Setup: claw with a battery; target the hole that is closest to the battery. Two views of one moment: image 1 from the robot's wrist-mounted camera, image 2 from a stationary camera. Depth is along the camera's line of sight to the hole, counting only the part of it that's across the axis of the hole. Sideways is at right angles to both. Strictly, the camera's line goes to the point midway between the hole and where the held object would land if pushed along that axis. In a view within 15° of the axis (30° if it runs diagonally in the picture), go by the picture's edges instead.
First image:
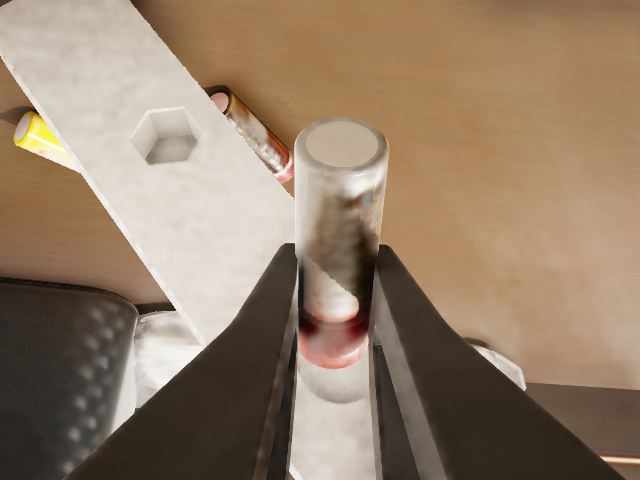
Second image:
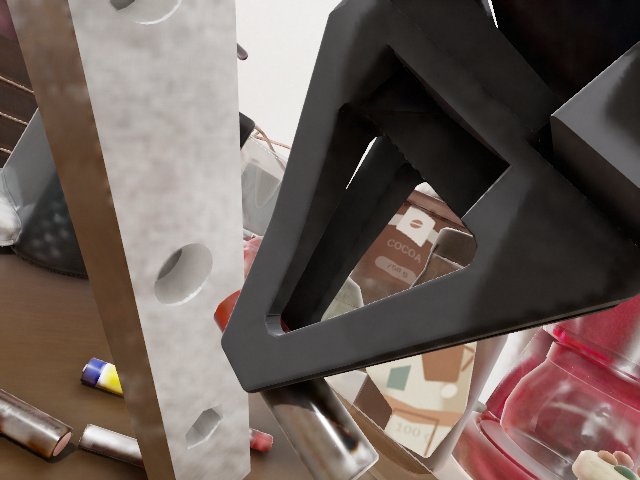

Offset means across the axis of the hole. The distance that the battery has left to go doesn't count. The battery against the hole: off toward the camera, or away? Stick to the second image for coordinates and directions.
away
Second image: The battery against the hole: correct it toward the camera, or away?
toward the camera
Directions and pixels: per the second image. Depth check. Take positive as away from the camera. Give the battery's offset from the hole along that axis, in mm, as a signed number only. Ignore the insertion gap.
+1
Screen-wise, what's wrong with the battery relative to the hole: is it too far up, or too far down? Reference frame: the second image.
It's too far up on the screen.
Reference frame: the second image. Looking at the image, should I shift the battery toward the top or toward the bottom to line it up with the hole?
Shift it toward the bottom of the image.
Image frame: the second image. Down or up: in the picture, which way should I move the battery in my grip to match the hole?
down
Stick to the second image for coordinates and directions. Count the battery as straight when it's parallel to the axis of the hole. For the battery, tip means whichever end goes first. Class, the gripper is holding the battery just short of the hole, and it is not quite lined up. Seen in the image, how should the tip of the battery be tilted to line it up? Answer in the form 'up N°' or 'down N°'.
down 18°
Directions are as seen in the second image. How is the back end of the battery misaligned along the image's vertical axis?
Tilted down
